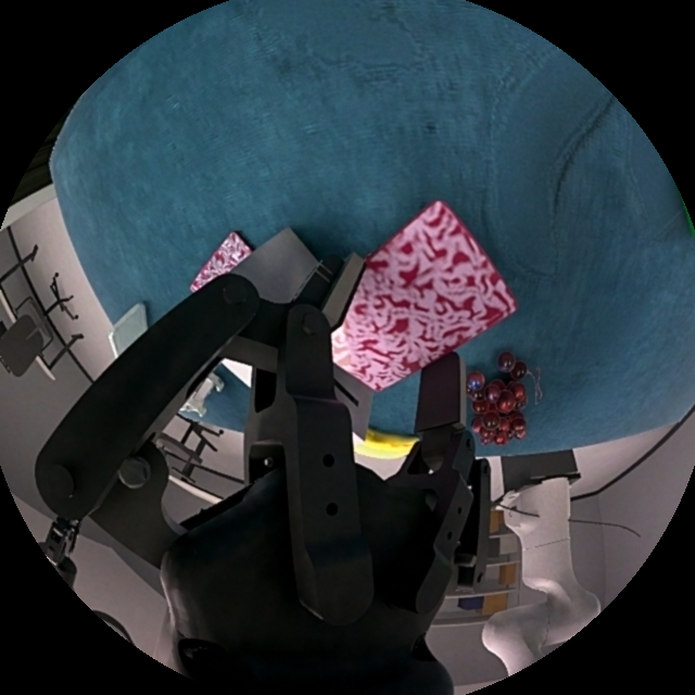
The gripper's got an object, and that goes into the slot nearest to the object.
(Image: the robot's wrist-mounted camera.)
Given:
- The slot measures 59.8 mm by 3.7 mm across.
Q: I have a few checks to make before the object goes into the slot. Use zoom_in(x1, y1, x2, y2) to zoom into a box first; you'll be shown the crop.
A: zoom_in(150, 170, 530, 550)
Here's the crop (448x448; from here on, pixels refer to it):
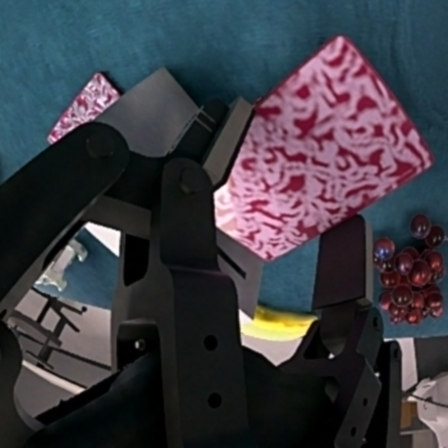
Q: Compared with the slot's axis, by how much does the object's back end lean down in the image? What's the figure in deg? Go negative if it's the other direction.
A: -10
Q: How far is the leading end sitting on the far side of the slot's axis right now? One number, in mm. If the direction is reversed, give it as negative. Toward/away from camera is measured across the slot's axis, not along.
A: +0.3
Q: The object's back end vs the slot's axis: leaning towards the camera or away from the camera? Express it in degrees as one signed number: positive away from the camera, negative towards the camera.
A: -6
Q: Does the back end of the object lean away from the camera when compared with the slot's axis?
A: no
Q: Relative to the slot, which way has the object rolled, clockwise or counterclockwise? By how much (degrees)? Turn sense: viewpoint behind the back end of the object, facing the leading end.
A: counterclockwise, 1°
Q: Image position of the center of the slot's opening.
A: (202, 234)
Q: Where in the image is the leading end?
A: (222, 228)
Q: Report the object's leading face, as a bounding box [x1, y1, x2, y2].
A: [170, 189, 267, 262]
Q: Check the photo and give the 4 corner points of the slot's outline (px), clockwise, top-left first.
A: (160, 187), (240, 268), (239, 273), (157, 193)
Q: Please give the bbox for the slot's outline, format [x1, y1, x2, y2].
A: [157, 187, 240, 273]
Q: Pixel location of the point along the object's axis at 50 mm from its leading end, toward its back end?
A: (310, 165)
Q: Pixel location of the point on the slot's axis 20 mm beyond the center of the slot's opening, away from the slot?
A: (236, 221)
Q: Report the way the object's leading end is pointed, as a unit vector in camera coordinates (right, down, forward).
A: [-0.64, 0.48, 0.59]
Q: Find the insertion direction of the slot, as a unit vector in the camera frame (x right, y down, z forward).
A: [-0.78, 0.35, 0.52]
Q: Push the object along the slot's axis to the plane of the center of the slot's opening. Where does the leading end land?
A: (203, 236)
